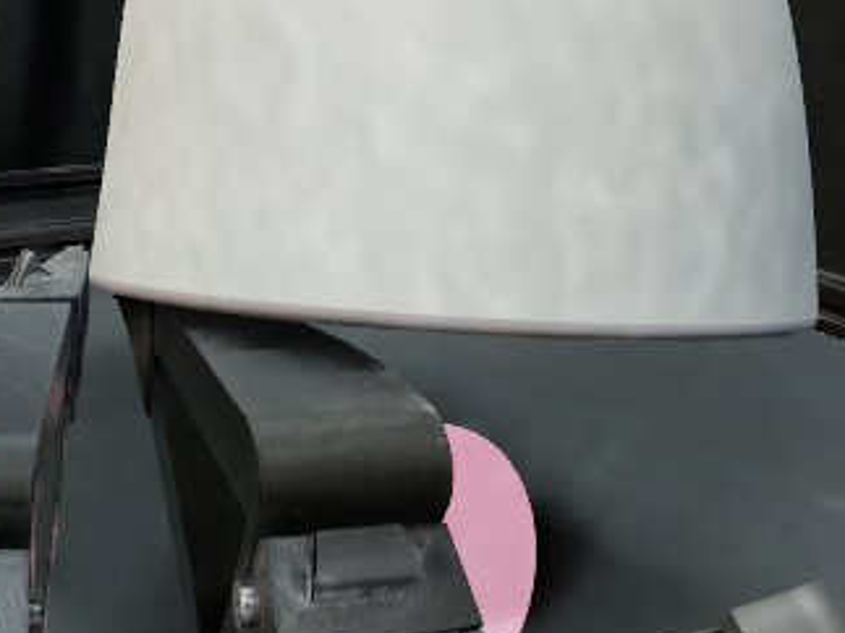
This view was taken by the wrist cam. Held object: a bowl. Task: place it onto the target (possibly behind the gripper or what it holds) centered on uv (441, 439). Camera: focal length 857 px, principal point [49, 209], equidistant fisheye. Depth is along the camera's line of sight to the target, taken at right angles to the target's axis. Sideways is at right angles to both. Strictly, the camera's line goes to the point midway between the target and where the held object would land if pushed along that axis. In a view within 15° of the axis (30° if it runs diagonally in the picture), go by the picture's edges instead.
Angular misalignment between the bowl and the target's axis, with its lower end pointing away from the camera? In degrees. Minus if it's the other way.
-15

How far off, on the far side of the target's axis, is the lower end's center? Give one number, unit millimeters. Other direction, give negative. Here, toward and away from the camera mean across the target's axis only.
+2.5

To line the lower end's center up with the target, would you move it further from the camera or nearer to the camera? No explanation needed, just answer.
nearer
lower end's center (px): [452, 304]
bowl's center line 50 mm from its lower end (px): [458, 14]
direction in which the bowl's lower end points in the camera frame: [-0.06, 1.00, -0.03]
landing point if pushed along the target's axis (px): [440, 432]
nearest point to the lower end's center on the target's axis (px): [454, 309]
